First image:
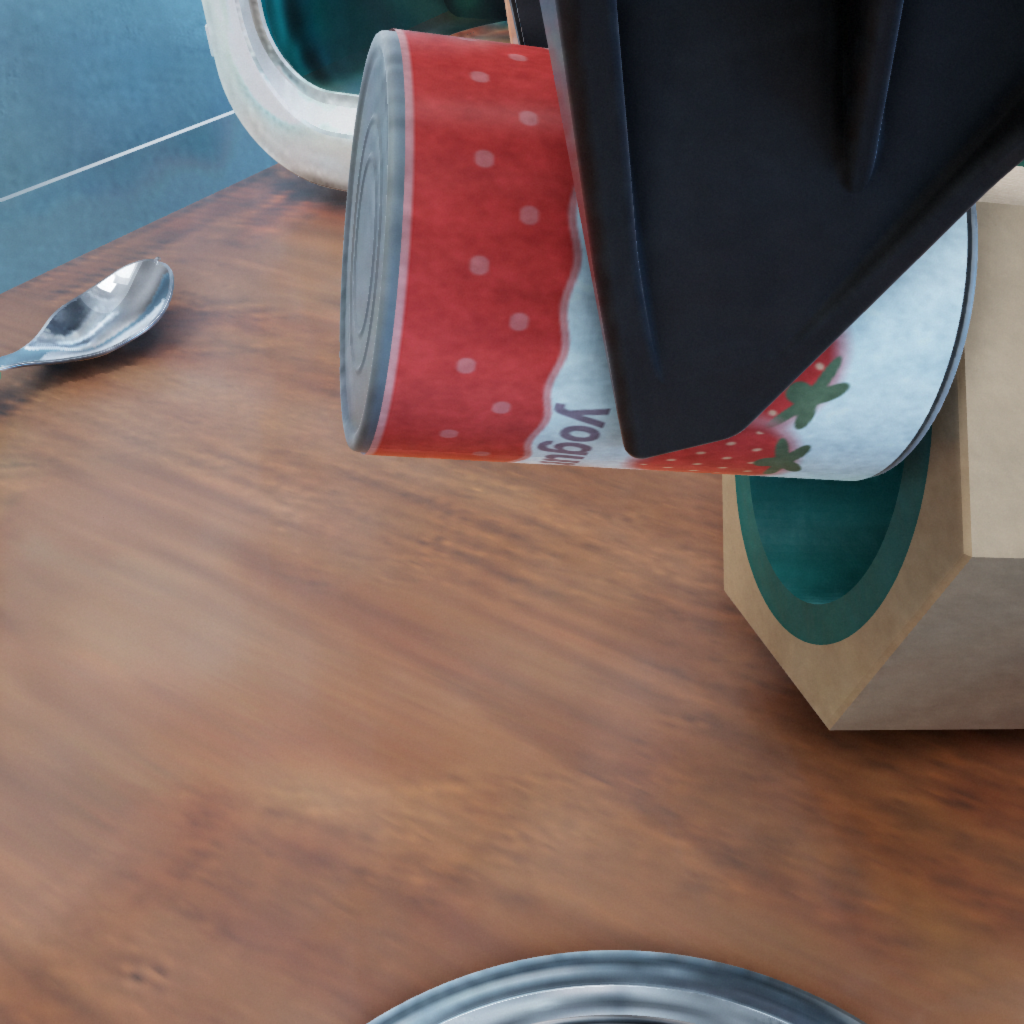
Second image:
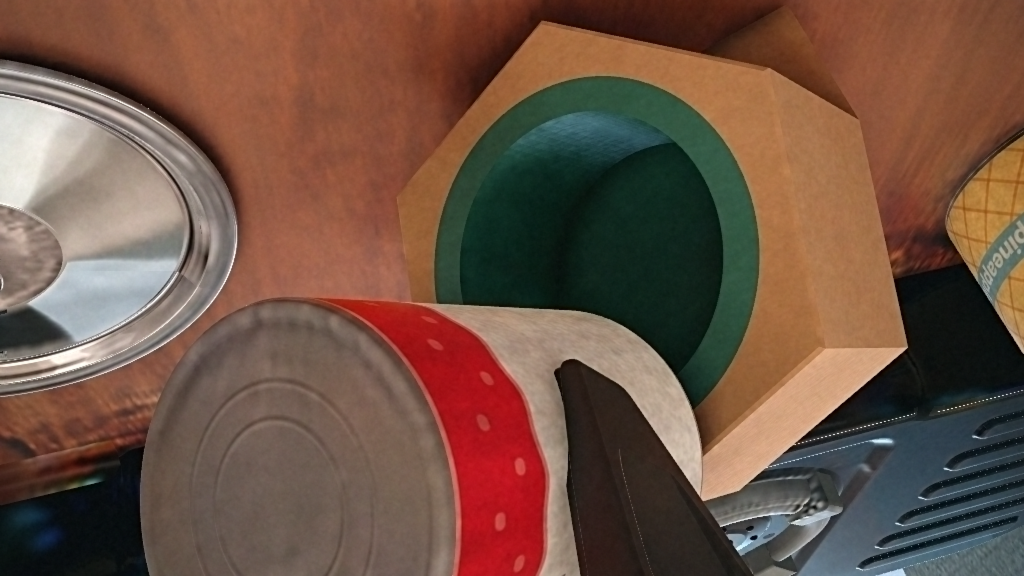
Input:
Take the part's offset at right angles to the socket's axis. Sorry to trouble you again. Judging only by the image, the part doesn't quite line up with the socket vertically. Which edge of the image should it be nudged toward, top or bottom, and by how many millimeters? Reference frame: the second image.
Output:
Top, 30.5 mm
